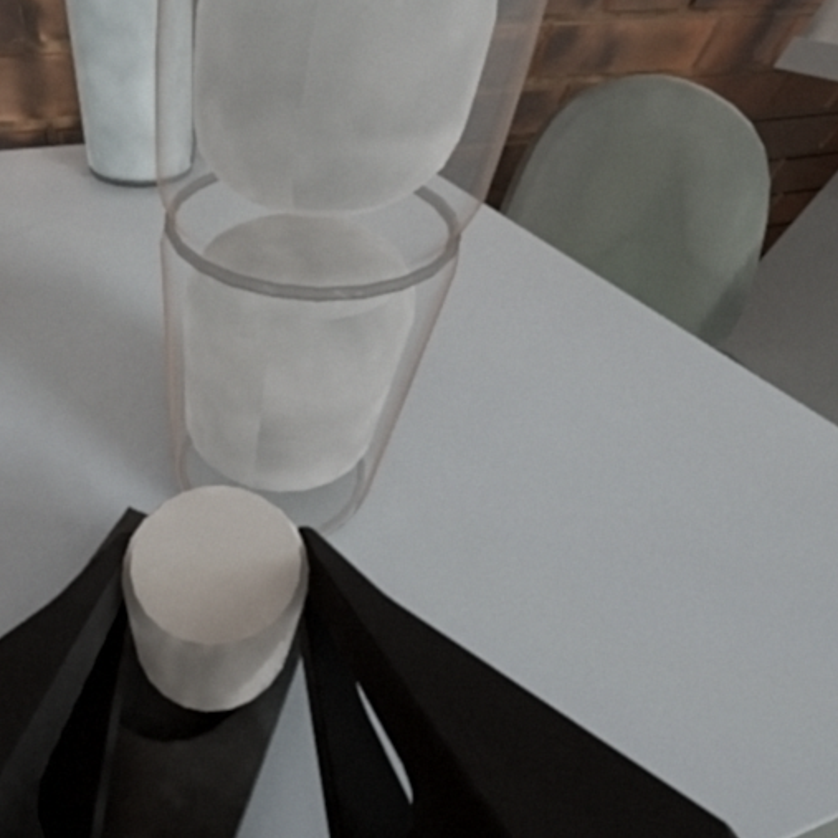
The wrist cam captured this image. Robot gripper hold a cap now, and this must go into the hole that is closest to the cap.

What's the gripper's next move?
Move the cap 9.1 mm to the left. Then slide it straight in.
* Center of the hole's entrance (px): (175, 644)
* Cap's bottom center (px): (213, 621)
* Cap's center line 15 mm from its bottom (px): (214, 591)
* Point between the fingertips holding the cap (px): (214, 551)
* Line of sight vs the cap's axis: 23°
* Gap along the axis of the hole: 14.0 mm
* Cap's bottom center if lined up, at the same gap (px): (174, 620)
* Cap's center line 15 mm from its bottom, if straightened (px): (215, 592)
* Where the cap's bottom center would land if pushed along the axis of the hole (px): (211, 645)
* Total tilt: 1°
